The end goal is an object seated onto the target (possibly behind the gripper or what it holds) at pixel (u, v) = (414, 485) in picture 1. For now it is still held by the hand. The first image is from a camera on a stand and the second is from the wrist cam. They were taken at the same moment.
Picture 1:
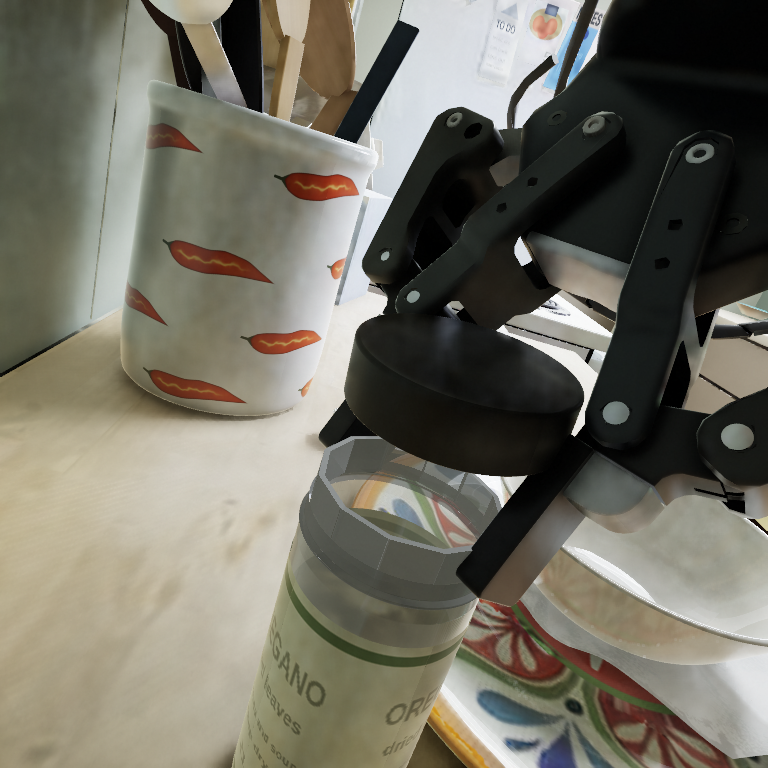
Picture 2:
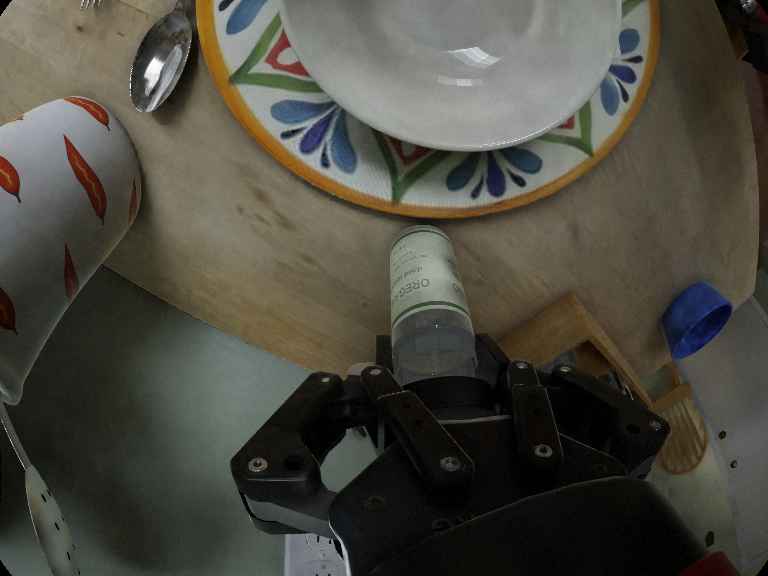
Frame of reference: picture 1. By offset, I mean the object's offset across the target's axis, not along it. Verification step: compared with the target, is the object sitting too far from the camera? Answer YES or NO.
YES
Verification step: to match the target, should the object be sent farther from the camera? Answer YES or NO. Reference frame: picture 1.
NO
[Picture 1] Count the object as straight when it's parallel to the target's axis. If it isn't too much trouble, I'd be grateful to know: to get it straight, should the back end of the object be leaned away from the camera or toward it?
Away
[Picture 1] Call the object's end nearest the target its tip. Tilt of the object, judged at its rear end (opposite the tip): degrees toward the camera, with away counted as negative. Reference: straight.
4°
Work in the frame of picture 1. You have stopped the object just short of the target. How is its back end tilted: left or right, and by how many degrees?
Left, 3°
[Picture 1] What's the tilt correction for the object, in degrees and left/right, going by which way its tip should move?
3° left
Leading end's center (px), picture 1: [453, 410]
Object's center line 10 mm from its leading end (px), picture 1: [466, 370]
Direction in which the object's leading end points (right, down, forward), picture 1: [-0.22, 0.88, 0.42]
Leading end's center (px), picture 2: [440, 398]
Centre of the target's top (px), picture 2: [437, 372]
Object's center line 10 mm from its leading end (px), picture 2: [442, 418]
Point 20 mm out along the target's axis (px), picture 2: [441, 406]
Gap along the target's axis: 18 mm
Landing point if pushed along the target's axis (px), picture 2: [436, 366]
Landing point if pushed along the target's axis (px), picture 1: [427, 478]
